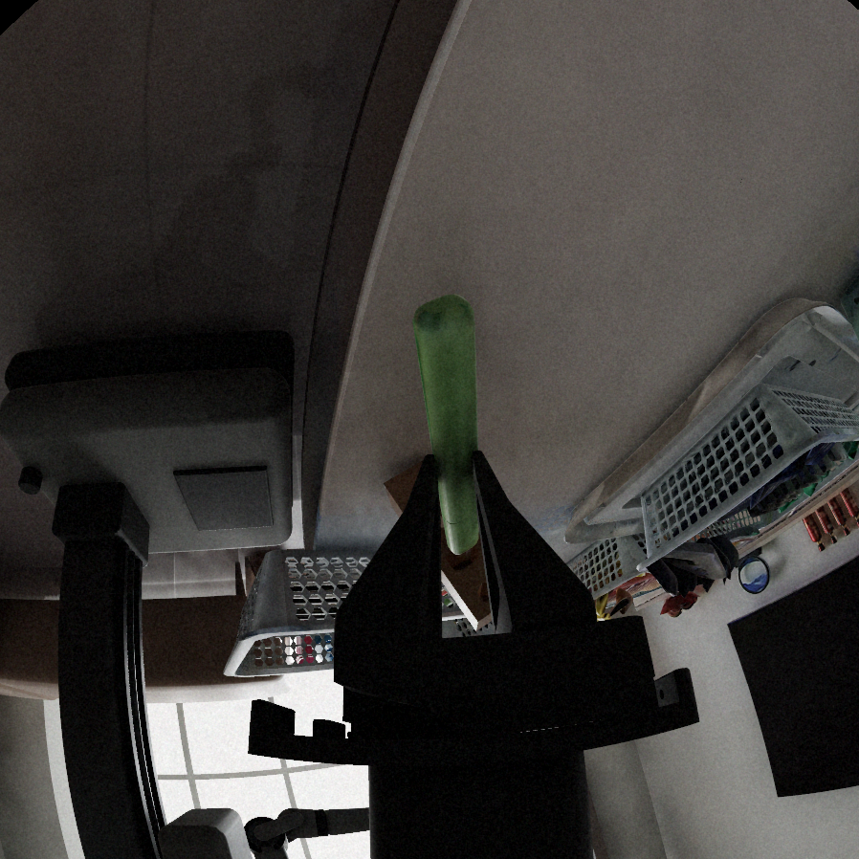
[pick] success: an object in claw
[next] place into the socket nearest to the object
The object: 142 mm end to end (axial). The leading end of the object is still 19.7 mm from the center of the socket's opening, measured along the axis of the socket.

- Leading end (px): (463, 544)
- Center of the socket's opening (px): (463, 556)
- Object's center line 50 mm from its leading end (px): (459, 494)
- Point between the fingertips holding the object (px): (454, 462)
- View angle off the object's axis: 24.9°
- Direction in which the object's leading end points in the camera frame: [0.07, 0.57, 0.82]
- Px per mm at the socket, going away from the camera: 1.7
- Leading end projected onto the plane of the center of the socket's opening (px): (463, 556)
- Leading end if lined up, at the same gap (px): (462, 544)
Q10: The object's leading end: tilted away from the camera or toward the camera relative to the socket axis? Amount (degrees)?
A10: Toward, 5.2°
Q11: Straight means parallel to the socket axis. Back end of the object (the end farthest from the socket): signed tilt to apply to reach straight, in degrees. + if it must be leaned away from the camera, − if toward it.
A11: -5.2°
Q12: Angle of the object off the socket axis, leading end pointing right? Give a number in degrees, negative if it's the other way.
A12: 1.5
